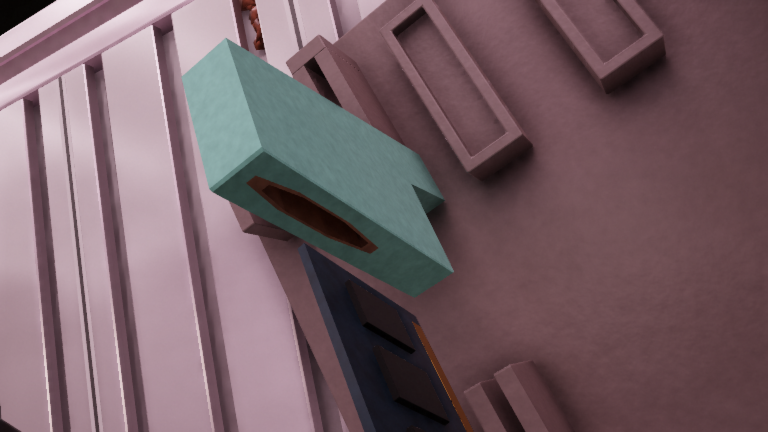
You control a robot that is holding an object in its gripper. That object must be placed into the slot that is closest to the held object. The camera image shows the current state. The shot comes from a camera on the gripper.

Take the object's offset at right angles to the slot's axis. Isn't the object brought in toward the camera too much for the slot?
Yes
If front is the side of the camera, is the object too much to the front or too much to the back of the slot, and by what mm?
Too much to the front, 6.7 mm.
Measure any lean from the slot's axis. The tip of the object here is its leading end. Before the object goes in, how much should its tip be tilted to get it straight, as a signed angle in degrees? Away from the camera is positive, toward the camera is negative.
-10.8°
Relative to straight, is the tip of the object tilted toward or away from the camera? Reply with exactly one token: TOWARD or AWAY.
AWAY
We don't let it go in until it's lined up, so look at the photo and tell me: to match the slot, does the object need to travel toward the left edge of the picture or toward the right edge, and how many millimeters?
Toward the left edge, 2.8 mm
